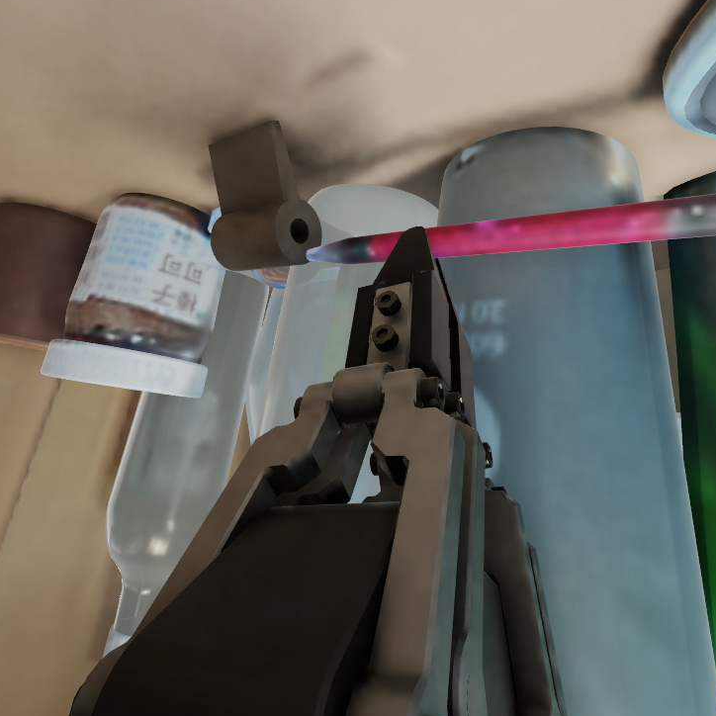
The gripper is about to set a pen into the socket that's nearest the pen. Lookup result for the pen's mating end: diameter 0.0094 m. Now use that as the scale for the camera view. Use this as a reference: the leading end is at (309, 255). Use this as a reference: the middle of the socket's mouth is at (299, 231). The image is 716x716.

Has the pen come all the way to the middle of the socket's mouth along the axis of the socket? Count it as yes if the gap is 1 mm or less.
no

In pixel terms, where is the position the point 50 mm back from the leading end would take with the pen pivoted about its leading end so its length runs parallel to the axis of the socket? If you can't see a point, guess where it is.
(426, 240)

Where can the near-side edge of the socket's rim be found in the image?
(290, 232)

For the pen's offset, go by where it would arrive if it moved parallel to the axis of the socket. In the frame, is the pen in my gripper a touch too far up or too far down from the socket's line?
down

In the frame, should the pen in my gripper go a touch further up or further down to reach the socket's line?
up

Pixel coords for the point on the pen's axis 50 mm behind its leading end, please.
(433, 242)

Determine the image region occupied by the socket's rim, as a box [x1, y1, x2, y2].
[290, 218, 308, 243]

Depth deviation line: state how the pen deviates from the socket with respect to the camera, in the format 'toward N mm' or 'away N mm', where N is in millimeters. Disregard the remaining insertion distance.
toward 3.1 mm

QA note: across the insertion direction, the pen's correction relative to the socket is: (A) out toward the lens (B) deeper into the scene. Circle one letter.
B

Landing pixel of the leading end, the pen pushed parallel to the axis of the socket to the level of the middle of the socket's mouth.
(297, 256)

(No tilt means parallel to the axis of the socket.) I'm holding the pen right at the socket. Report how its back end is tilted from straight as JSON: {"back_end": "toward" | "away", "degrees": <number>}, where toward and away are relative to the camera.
{"back_end": "away", "degrees": 5}

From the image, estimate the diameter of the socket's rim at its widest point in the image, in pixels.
26 px

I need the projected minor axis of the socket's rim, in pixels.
18 px

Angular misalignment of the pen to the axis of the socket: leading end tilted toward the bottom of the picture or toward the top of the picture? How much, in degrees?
up, 1 degree

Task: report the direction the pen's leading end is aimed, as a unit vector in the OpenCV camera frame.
[-0.85, 0.08, 0.53]
